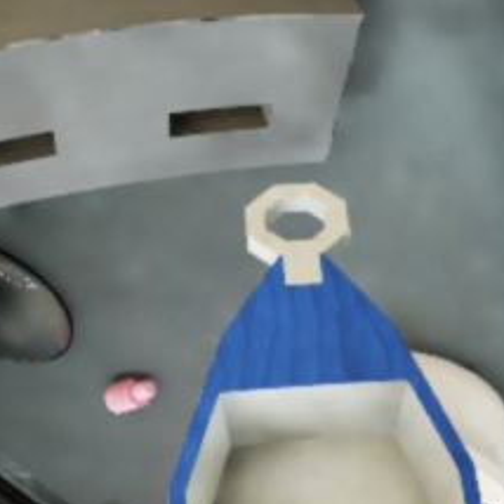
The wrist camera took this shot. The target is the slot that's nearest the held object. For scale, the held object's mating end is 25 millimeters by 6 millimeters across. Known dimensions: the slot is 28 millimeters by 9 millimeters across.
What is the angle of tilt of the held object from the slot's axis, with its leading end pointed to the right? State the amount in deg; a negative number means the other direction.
10
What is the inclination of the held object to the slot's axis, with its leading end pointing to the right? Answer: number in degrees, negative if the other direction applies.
10
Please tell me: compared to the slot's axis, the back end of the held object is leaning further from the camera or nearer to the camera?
nearer
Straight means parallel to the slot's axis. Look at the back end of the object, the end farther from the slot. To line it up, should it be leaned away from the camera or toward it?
Away
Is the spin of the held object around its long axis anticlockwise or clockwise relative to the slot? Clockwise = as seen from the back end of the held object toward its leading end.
anticlockwise
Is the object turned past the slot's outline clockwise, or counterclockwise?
counterclockwise
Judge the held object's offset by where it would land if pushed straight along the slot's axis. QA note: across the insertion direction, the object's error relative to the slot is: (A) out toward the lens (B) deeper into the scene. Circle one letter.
B
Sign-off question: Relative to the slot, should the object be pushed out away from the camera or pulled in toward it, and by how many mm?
In toward the camera, 9.8 mm
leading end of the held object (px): (293, 191)
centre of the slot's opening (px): (220, 120)
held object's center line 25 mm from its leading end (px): (300, 262)
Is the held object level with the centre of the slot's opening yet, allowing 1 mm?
no
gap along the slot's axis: 25.3 mm
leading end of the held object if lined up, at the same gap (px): (239, 183)
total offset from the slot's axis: 15.7 mm
